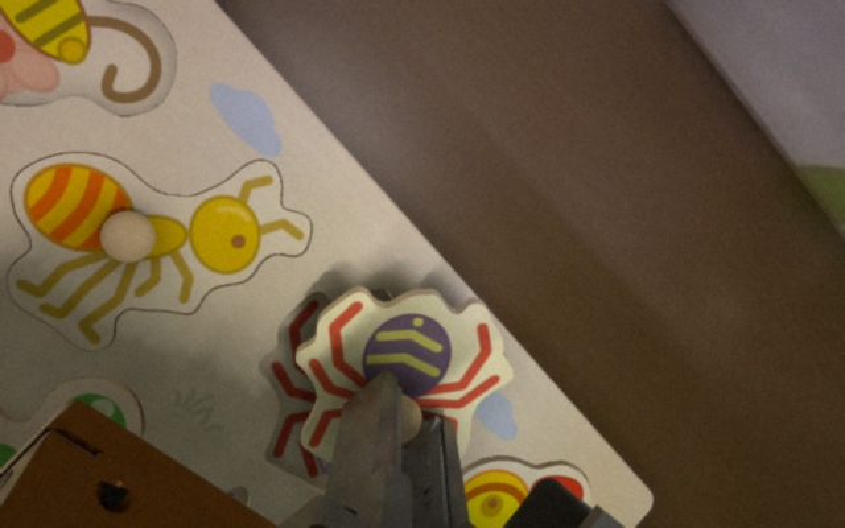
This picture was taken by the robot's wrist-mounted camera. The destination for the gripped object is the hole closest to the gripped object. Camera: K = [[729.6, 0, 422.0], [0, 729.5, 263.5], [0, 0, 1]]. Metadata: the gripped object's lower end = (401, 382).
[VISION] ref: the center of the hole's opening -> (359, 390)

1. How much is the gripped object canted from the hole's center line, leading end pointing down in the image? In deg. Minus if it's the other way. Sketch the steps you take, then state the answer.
Leading end at (401, 382)
10 mm back along its center line: (403, 404)
If it were straight, that would be at (413, 395)
The difference has a component of 9.2 px down in the image
At about 3.58 px/mm, that's 9.2 / 3.58 = 2.6 mm
Its tail end leans asin(2.6 / 10) = 15° that way, so its leading end points up in the image
Answer: -15
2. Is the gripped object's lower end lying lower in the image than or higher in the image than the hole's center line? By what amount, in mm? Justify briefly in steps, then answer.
Leading end at (401, 382), hole at (359, 390)
Gap along the axis ≈ 16.1 mm
Pushed straight in, it lands at (384, 365)
Its miss has a component of 21.7 px up in the image
Scale that way ≈ 3.21 px/mm
Offset = 21.7 / 3.21 = 6.8 mm
Answer: 6.8 mm higher
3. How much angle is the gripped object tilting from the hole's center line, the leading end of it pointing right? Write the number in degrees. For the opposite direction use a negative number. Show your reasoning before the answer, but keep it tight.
Leading end at (401, 382)
10 mm back along its center line: (403, 404)
If it were straight, that would be at (413, 395)
The difference has a component of 8.8 px left
At about 3.61 px/mm, that's 8.8 / 3.61 = 2.4 mm
Its tail end leans asin(2.4 / 10) = 14° that way, so its leading end points right
Answer: 14
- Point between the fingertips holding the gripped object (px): (399, 416)
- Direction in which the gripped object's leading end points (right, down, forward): [-0.08, -0.43, 0.90]
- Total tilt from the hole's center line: 21 degrees
